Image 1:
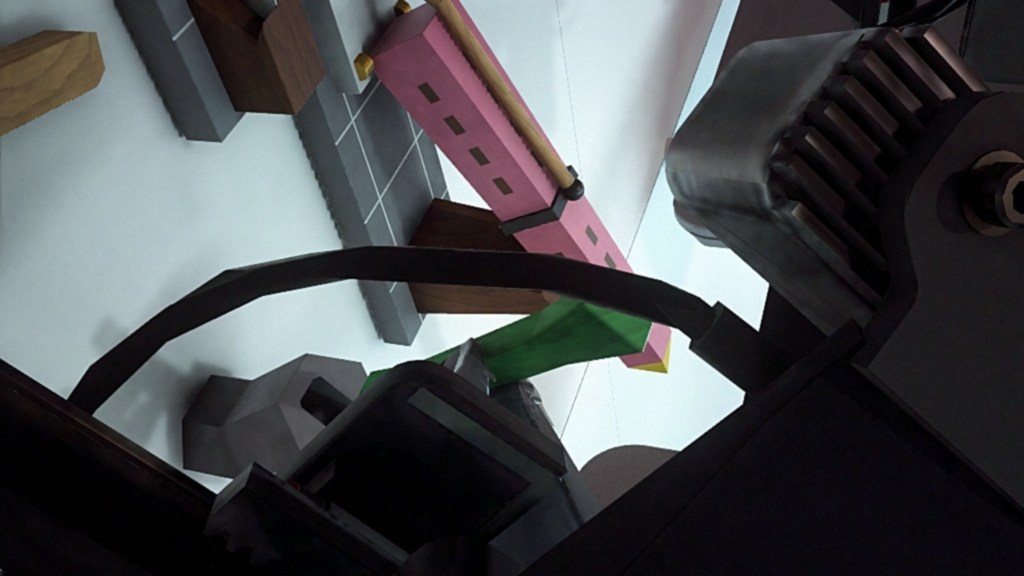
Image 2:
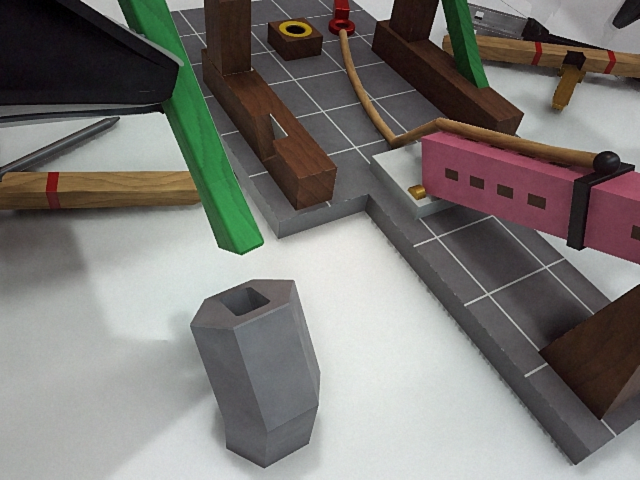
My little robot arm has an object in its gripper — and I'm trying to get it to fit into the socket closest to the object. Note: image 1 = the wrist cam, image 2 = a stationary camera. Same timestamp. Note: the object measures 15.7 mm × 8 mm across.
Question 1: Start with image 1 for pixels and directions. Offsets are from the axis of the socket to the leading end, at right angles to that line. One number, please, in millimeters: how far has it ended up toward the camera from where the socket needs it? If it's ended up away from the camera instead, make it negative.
-5 mm

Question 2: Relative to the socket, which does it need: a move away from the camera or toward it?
toward

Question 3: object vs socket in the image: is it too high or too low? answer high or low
low

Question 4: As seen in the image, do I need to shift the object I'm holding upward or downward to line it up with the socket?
upward

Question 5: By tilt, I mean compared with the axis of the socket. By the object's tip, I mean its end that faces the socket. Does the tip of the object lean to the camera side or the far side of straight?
It leans to the far side, by 5°.

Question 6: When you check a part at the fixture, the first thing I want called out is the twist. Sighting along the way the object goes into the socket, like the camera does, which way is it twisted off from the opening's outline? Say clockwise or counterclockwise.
counterclockwise
